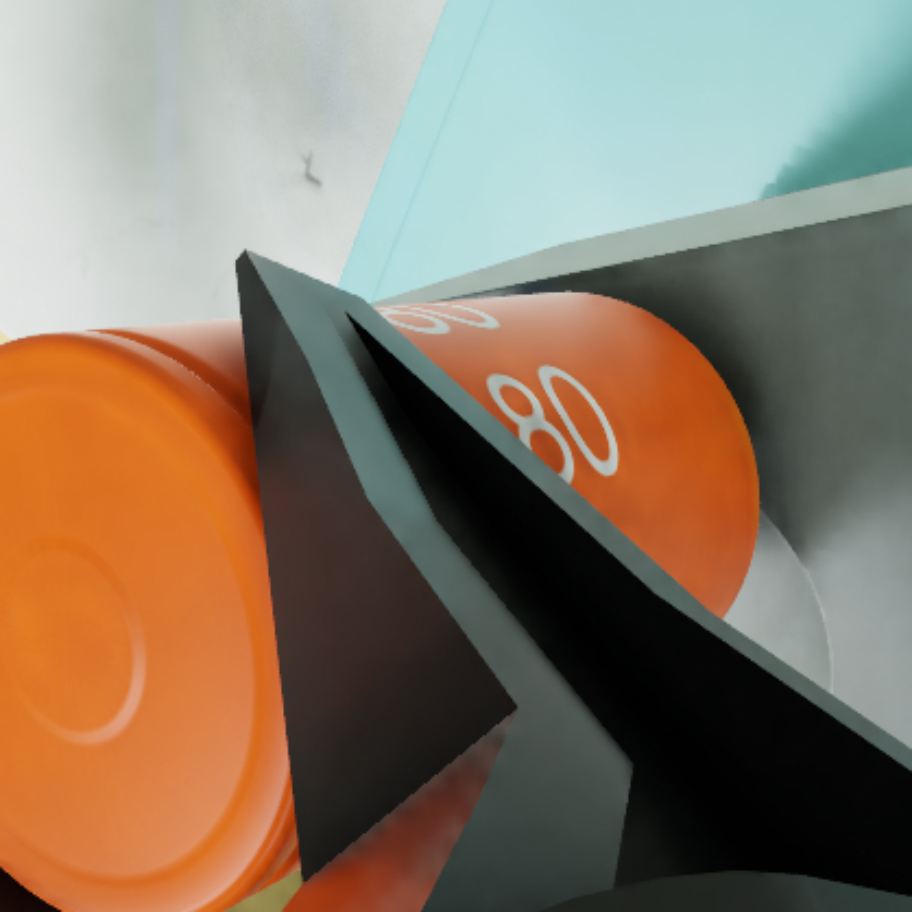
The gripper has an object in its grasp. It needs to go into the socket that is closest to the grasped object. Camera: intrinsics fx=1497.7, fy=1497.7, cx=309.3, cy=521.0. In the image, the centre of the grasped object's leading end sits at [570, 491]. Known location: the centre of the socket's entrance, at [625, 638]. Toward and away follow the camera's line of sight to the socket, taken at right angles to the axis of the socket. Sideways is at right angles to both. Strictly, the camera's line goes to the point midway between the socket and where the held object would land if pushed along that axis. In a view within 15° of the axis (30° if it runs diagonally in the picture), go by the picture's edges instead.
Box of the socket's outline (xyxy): [451, 438, 830, 826]
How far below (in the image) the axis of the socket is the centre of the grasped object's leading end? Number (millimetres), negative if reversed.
-18
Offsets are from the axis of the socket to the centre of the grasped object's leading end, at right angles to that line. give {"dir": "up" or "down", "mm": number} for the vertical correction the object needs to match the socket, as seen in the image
{"dir": "down", "mm": 18}
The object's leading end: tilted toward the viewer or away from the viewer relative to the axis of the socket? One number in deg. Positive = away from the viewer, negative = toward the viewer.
5.7
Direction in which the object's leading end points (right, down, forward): [0.61, -0.16, 0.78]
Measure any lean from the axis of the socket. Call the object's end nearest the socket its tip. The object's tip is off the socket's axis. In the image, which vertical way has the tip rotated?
Down
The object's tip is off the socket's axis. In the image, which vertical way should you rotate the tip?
Up
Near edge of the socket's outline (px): [788, 541]
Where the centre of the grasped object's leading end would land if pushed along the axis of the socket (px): [599, 475]
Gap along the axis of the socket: 7 mm
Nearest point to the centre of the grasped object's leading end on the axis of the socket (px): [597, 658]
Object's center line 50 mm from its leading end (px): [308, 569]
